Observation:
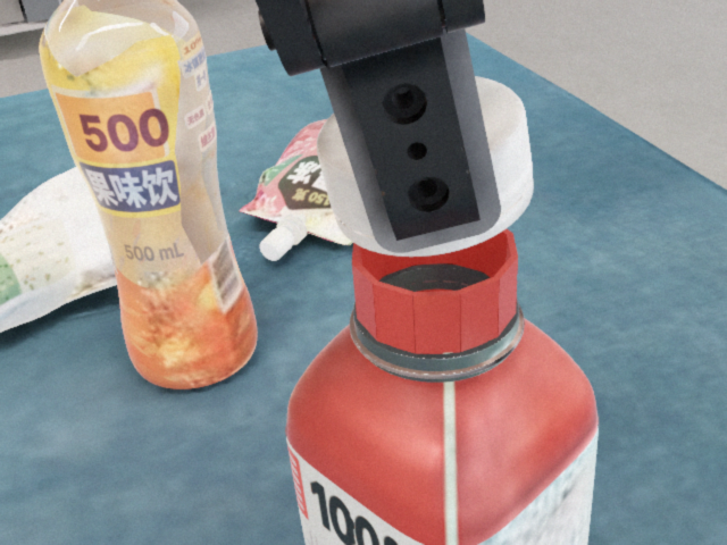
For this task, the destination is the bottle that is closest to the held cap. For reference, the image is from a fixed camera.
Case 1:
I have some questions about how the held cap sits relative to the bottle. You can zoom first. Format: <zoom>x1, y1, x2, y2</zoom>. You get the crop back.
<zoom>260, 120, 580, 440</zoom>
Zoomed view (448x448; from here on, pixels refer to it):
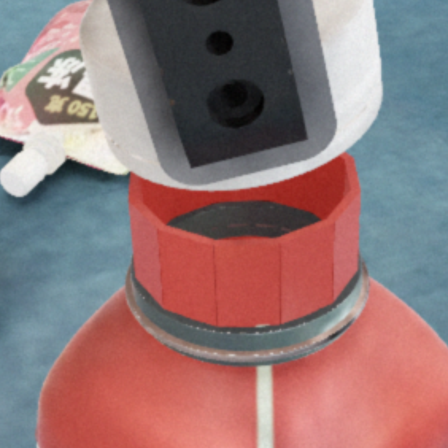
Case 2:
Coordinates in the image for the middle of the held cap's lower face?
[240, 106]
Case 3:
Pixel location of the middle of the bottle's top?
[242, 178]
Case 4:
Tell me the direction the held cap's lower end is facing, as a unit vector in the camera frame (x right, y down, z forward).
[0.20, 0.78, 0.60]
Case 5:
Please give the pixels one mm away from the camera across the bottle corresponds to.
3.6
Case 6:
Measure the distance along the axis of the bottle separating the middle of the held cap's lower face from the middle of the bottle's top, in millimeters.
11.3
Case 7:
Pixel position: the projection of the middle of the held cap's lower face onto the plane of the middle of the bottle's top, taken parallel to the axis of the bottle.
[242, 173]
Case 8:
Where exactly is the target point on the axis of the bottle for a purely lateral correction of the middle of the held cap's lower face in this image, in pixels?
[240, 112]
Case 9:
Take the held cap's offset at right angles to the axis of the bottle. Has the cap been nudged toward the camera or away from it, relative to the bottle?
Away from it
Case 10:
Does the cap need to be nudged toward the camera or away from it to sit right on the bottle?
Toward it
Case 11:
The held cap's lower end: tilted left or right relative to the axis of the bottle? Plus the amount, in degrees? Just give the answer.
7° right
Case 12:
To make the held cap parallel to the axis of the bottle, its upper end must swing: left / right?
right
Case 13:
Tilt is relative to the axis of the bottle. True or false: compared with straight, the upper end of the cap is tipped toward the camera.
True
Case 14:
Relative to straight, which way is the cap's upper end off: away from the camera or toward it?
Its upper end is off toward the camera.
